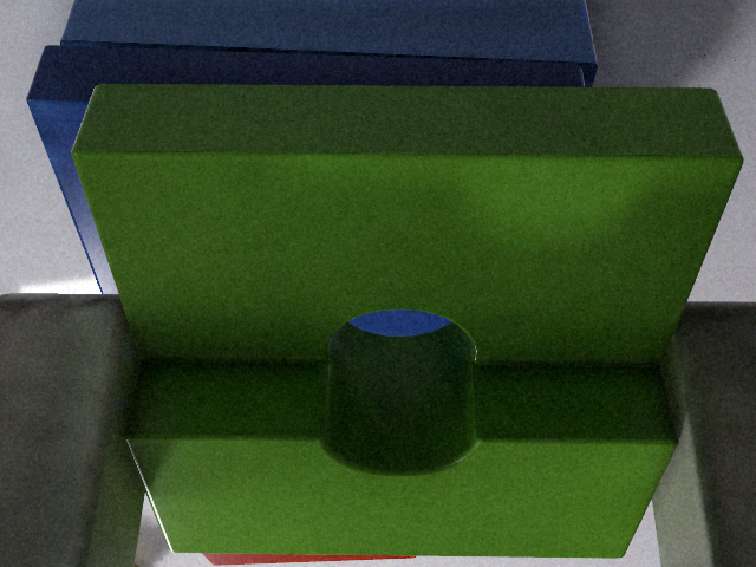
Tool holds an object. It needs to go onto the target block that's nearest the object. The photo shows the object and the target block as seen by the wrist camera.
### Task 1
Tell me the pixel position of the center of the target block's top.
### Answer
[316, 275]
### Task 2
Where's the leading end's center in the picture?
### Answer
[399, 291]
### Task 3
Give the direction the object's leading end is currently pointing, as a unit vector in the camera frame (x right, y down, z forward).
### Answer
[0.01, -0.75, 0.66]
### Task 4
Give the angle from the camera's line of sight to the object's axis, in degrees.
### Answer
49
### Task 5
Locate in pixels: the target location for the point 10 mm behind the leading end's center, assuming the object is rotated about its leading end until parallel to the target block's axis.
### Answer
[399, 364]
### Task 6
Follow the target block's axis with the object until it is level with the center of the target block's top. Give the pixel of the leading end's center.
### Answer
[399, 175]
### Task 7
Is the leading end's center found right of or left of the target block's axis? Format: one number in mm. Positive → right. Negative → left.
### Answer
11.3
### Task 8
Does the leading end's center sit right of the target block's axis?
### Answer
yes
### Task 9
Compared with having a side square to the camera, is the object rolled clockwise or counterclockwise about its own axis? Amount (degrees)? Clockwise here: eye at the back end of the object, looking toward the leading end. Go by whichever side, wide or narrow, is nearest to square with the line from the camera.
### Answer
1° clockwise
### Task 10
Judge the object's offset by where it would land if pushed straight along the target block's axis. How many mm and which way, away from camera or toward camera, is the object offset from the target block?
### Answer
23.2 mm toward the camera.
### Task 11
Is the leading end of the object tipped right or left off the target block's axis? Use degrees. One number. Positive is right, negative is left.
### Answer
0
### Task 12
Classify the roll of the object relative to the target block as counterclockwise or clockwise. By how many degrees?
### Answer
2° counterclockwise
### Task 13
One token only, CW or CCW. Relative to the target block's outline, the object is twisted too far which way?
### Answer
CCW
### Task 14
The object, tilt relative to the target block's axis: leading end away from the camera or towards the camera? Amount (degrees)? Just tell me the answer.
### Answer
6° away
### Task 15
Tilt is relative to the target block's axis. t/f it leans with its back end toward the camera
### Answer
true
